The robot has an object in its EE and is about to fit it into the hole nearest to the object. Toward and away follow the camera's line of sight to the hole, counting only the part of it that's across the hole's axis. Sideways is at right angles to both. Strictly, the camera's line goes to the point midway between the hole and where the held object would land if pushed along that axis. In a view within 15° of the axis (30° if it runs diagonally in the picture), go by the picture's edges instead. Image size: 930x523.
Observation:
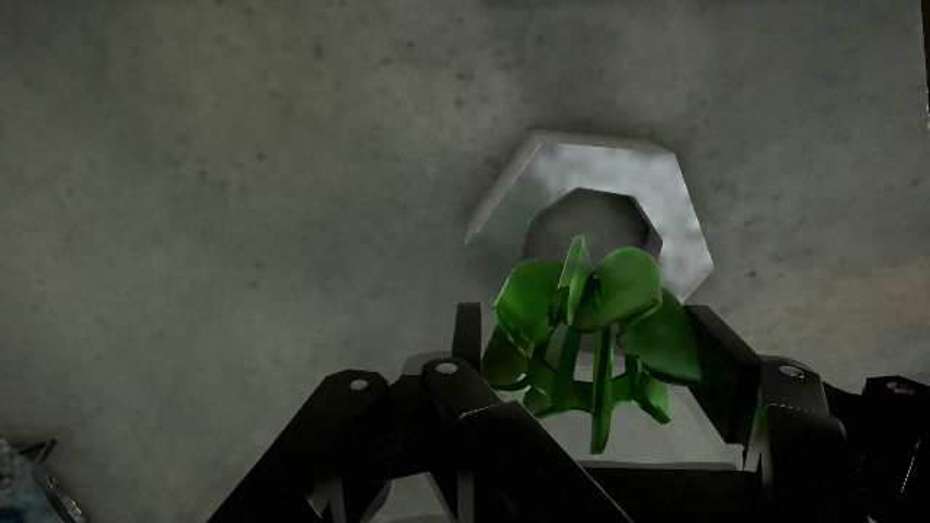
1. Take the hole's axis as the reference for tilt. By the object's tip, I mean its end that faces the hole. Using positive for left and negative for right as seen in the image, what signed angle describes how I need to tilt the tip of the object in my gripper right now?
18°
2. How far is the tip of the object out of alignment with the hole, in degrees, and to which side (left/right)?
18 degrees, right
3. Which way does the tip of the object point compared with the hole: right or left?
Right
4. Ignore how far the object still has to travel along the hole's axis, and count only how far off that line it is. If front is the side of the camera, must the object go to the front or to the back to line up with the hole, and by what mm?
To the front, 2.2 mm.
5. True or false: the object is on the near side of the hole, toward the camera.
False
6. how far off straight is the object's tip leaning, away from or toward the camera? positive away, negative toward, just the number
-5°
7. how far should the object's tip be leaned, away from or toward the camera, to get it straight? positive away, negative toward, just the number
+5°
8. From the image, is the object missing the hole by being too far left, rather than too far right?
Yes
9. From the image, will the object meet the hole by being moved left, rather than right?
No
